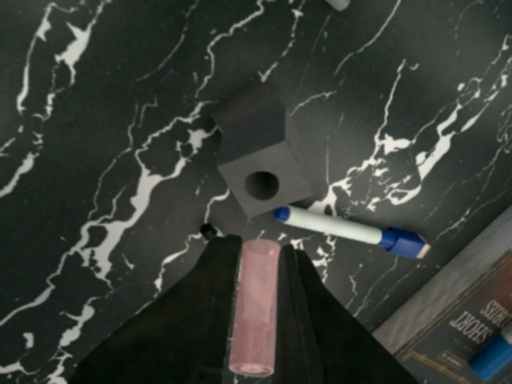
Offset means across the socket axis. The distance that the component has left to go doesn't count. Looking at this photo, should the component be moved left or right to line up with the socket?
It should be moved left.

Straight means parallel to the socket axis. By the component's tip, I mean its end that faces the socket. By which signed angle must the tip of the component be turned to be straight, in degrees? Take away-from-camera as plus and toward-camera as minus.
+21.7°

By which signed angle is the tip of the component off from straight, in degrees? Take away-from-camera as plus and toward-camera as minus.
-21.7°

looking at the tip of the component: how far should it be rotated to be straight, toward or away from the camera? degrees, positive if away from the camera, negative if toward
+21.7°

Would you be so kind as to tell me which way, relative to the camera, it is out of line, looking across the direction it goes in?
Toward the camera
